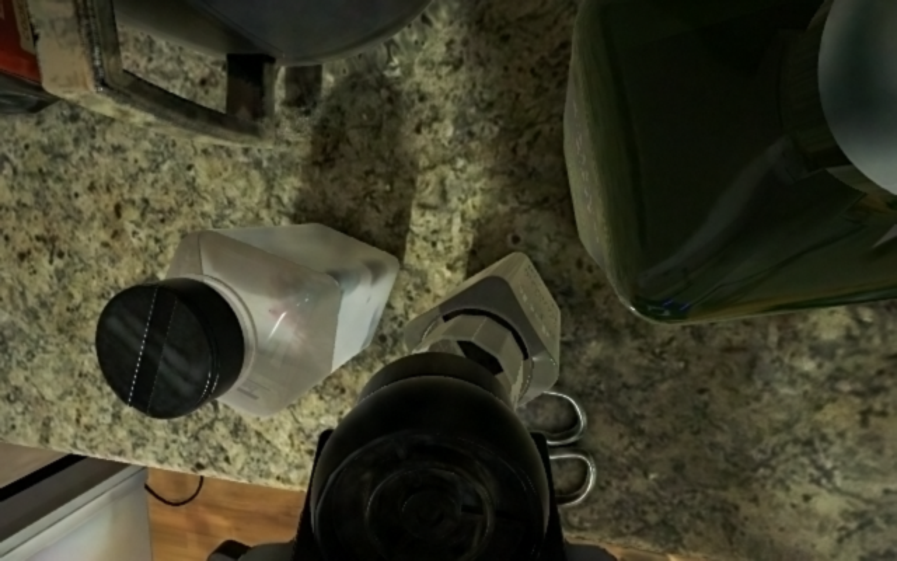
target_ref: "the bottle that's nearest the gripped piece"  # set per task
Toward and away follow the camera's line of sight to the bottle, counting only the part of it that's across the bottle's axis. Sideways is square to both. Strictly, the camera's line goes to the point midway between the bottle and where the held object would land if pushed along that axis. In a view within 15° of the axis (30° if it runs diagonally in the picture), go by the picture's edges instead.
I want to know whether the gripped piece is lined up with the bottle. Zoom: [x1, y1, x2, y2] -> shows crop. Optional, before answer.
[260, 191, 630, 561]
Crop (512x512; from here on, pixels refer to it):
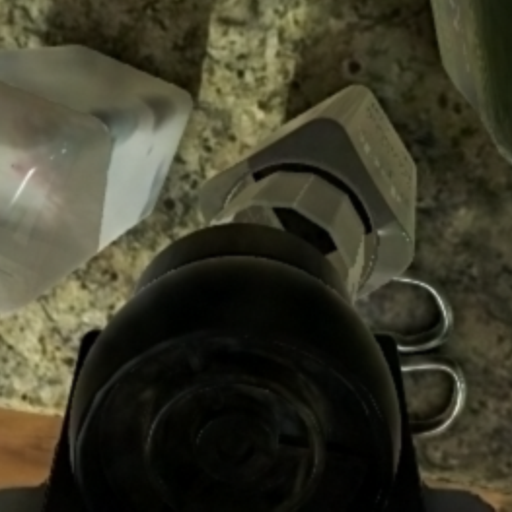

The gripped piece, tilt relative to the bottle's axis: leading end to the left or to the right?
Left

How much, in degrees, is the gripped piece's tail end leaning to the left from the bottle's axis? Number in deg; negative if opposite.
-14

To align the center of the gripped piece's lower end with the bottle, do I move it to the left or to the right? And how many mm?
0.3 mm right

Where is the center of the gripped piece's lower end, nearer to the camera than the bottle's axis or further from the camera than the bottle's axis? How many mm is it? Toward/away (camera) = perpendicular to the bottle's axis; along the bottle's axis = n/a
0.2 mm further

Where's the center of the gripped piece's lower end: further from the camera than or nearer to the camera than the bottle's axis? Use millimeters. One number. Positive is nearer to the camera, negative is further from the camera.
-0.2
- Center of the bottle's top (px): (270, 280)
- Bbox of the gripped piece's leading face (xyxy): [127, 221, 355, 427]
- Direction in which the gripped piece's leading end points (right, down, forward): [0.00, -0.23, 0.97]
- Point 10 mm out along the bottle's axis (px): (261, 296)
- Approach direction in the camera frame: [0.23, -0.15, 0.96]
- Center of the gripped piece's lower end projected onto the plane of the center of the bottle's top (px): (269, 280)
